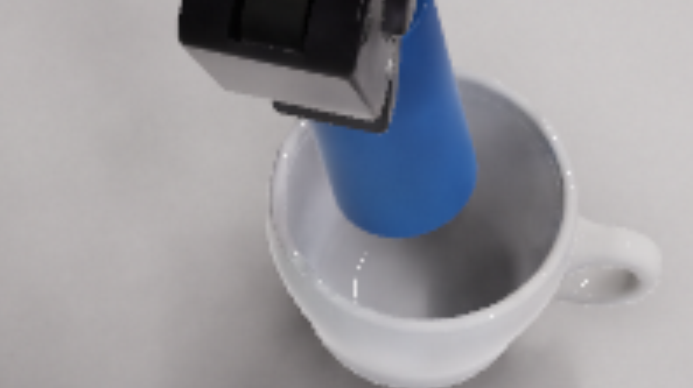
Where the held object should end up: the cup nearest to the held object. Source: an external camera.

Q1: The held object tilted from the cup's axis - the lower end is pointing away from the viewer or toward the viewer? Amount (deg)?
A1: 3.4° toward

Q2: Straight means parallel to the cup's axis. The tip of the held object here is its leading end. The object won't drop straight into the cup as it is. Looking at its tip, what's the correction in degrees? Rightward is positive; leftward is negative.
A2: -11.5°

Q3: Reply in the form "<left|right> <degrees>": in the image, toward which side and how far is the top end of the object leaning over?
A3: left 11.5

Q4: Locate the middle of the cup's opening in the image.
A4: (423, 193)

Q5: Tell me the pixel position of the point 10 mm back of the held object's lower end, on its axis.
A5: (396, 149)

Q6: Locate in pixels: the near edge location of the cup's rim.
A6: (414, 319)

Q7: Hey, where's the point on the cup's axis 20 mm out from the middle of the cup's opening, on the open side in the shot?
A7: (427, 143)

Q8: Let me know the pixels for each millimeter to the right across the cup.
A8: 5.0

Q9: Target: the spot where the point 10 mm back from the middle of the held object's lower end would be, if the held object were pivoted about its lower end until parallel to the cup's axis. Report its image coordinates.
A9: (406, 152)

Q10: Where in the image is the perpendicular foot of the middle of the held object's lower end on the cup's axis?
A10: (424, 178)
